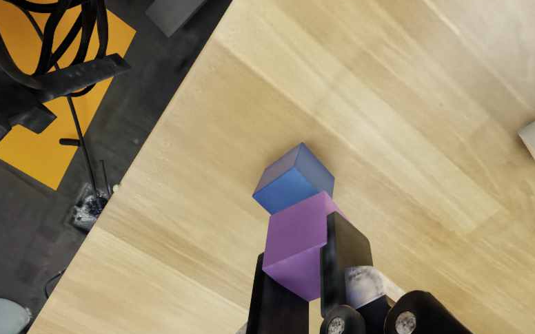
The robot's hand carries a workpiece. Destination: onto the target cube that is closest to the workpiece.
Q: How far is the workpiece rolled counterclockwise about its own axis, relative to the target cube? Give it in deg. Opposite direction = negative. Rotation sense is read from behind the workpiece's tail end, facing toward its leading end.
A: -8
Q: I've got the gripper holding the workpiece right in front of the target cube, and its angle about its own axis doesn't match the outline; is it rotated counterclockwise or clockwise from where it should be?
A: It's rotated 8° clockwise from where it should be.
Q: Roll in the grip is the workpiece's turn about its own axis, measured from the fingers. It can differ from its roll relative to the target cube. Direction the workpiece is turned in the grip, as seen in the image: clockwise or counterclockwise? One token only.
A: clockwise
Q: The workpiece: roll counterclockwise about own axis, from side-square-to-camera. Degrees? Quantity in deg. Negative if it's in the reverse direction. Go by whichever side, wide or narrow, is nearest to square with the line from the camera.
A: 33
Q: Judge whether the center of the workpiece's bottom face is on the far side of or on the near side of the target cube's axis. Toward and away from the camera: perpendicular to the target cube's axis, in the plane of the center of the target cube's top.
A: near side
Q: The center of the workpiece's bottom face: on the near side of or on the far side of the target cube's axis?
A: near side
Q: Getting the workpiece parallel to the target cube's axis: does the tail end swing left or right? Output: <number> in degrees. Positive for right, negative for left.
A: -7
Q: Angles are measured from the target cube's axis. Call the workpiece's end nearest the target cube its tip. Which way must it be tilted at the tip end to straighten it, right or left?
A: right
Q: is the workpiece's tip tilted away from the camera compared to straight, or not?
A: no
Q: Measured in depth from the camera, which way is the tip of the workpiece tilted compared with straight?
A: Toward the camera
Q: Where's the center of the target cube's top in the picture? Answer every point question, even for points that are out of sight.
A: [291, 202]
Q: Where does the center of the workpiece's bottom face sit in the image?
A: [314, 222]
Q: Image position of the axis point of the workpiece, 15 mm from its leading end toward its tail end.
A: [313, 252]
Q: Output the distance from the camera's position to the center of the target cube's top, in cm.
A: 15.9 cm
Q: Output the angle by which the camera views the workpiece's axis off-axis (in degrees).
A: 46
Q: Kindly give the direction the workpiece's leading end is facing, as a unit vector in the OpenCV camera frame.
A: [-0.05, -0.63, 0.78]
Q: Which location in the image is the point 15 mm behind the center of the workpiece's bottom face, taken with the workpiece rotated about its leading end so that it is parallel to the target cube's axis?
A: [309, 247]
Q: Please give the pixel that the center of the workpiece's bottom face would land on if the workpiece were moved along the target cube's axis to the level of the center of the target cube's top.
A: [318, 200]
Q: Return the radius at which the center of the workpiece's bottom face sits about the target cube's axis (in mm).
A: 12
